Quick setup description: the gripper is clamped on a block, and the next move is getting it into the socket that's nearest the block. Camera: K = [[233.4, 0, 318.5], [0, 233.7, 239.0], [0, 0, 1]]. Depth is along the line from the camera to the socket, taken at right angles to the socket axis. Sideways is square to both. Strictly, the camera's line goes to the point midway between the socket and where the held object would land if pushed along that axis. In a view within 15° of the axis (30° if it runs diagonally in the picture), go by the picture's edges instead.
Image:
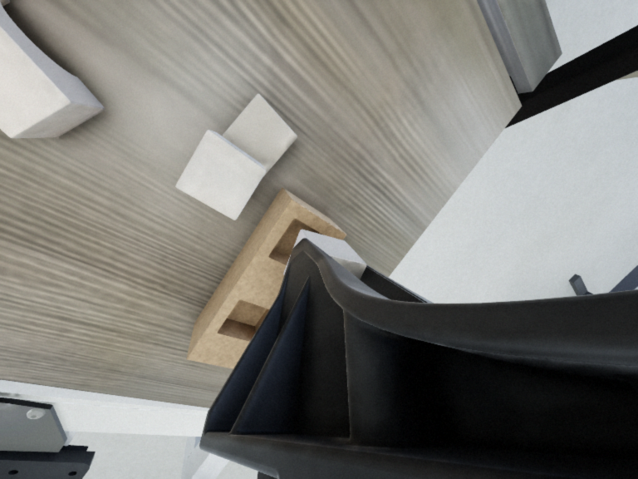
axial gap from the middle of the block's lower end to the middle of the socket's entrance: 18 mm

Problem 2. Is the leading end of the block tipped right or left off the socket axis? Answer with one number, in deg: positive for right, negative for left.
1
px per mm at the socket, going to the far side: 1.4
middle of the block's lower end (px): (314, 257)
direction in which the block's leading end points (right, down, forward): [-0.28, -0.39, 0.87]
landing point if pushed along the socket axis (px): (306, 244)
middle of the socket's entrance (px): (300, 247)
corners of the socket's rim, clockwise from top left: (294, 217), (330, 239), (305, 274), (267, 256)

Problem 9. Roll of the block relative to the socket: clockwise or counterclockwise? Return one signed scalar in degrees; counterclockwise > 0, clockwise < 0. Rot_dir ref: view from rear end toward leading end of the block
14

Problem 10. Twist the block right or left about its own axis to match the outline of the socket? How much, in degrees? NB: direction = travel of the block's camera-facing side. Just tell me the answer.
14 deg right
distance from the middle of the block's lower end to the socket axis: 5 mm
